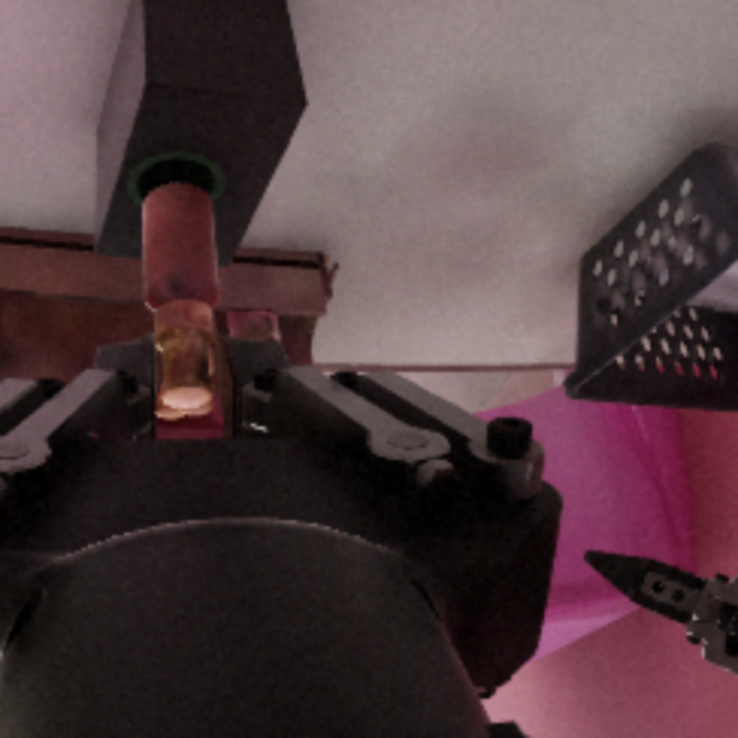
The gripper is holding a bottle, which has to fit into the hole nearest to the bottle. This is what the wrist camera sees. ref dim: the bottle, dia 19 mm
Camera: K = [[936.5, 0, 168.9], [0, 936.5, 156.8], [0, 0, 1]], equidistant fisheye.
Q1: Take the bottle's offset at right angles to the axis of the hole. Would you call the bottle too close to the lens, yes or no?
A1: Yes
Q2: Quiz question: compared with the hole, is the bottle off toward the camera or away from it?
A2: Toward it
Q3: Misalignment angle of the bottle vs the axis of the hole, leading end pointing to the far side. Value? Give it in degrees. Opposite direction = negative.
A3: -3
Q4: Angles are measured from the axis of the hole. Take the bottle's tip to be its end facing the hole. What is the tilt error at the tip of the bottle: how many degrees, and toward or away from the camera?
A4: 3° toward the camera
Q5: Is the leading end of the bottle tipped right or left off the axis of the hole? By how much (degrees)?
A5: 0°
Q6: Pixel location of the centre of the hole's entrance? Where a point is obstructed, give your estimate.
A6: (176, 185)
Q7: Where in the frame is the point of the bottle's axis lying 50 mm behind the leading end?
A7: (187, 368)
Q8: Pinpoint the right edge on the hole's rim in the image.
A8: (216, 182)
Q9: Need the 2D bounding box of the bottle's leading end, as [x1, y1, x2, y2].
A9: [142, 180, 211, 220]
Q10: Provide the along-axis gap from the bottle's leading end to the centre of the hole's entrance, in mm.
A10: 7 mm
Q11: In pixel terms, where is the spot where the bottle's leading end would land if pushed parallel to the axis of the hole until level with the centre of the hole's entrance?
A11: (175, 180)
